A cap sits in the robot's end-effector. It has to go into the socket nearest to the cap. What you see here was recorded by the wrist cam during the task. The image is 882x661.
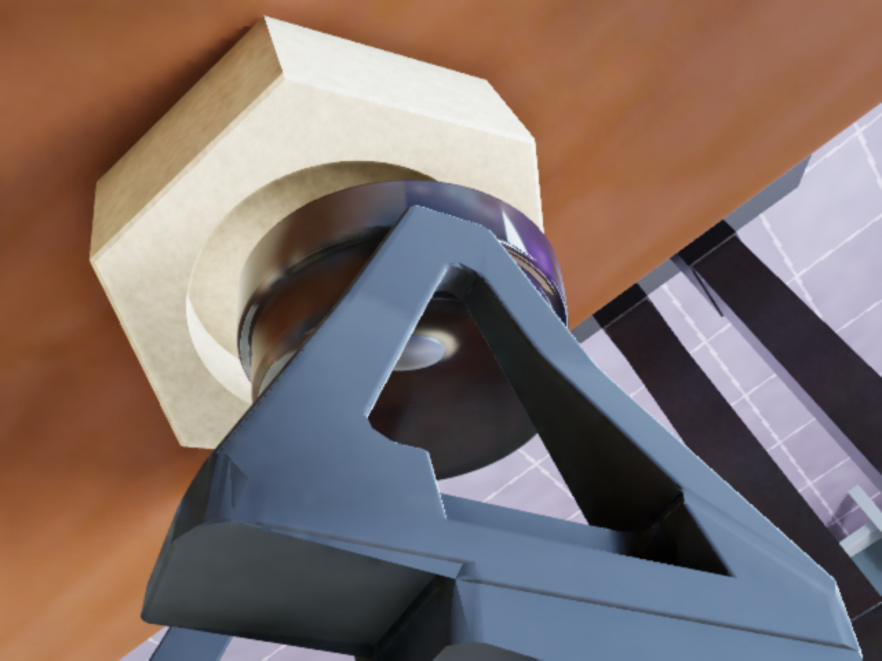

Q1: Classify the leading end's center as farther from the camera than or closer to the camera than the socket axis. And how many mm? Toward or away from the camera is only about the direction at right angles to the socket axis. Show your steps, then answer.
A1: Leading end at (401, 306), socket at (347, 303)
Gap along the axis ≈ 12.6 mm
Pushed straight in, it lands at (387, 271)
Its miss has a component of 16.5 px closer to the camera
Scale that way ≈ 4.0 px/mm
Offset = 16.5 / 4.0 = 4.1 mm
Final answer: Closer, 4.1 mm
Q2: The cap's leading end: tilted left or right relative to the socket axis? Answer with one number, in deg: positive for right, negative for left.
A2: 12
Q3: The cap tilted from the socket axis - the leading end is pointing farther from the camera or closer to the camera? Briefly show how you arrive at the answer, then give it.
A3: Leading end at (401, 306)
20 mm back along its center line: (409, 388)
If it were straight, that would be at (427, 370)
The difference has a component of 13.9 px farther from the camera
At about 4.22 px/mm, that's 13.9 / 4.22 = 3.3 mm
Its tail end leans asin(3.3 / 20) = 9° that way, so its leading end points closer to the camera
Final answer: Closer
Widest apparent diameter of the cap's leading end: 326 px
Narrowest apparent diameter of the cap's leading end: 221 px
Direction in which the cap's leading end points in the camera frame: [-0.10, -0.75, 0.65]
